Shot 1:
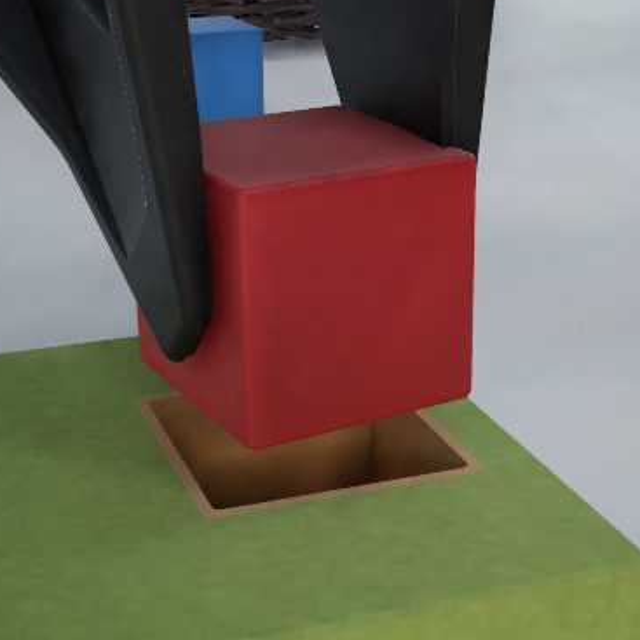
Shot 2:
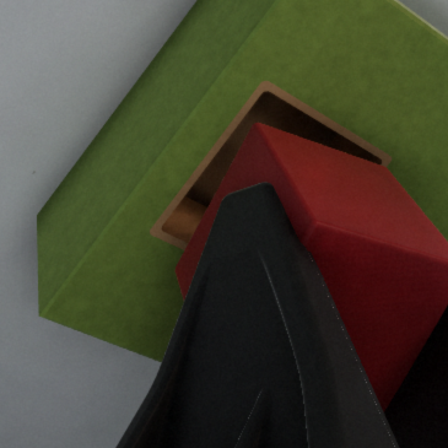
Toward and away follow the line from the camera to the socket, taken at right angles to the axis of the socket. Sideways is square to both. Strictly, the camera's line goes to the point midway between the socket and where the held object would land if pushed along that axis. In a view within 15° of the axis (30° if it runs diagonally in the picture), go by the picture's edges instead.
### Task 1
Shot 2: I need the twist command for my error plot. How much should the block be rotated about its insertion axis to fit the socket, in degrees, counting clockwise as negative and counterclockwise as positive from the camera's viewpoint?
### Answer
-10°
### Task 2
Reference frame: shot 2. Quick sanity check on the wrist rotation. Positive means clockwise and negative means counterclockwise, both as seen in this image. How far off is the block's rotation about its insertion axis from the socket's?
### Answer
-10°
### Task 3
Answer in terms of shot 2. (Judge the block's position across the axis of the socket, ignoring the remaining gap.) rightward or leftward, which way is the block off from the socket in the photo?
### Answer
leftward
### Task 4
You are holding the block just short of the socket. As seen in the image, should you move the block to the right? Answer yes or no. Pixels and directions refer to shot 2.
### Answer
Yes
